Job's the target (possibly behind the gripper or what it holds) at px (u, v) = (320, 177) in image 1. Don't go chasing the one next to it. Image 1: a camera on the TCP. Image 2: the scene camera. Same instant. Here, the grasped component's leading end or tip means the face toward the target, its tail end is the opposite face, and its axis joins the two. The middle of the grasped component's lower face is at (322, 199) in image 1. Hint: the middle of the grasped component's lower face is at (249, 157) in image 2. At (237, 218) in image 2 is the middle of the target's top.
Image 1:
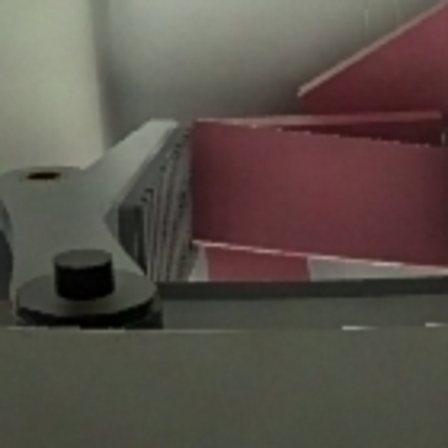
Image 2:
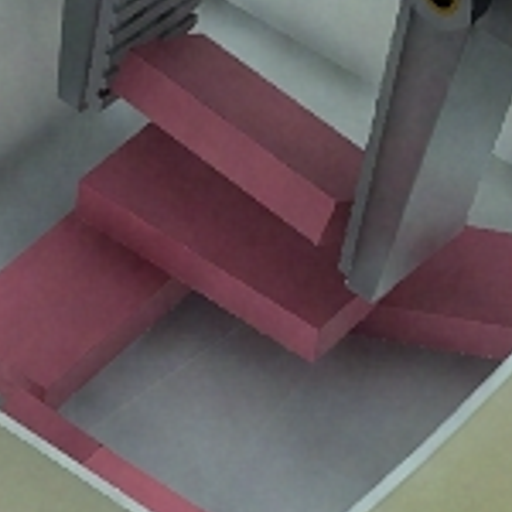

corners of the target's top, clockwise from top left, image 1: (192, 127), (444, 117), (447, 223), (201, 234)
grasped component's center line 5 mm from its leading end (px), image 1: (322, 196)
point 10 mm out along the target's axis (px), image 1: (320, 194)
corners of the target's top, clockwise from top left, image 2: (75, 180), (160, 111), (400, 258), (318, 332)
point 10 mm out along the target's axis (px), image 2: (244, 171)
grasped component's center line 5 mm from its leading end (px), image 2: (261, 128)
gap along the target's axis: 13.2 mm
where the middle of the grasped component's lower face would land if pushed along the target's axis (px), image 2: (239, 220)
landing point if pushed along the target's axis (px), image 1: (323, 177)

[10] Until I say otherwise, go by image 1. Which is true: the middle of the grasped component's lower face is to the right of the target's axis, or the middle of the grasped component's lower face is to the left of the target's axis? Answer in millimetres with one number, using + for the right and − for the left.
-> +0.4

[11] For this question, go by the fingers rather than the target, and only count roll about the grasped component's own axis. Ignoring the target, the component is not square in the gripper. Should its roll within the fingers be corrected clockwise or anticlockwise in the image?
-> Anticlockwise

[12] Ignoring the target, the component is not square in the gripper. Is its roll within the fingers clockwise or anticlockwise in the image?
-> Clockwise

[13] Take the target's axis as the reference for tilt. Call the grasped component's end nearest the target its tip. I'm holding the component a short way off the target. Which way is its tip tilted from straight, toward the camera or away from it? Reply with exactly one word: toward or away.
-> away

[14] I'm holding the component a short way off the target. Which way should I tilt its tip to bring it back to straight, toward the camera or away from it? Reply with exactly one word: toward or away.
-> toward

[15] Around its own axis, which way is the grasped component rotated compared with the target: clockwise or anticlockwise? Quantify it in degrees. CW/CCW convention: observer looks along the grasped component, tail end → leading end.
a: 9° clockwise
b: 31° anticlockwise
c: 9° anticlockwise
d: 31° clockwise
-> a

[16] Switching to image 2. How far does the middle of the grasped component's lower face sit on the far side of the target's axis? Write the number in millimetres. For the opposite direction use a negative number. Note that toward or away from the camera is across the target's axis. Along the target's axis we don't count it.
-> -0.2
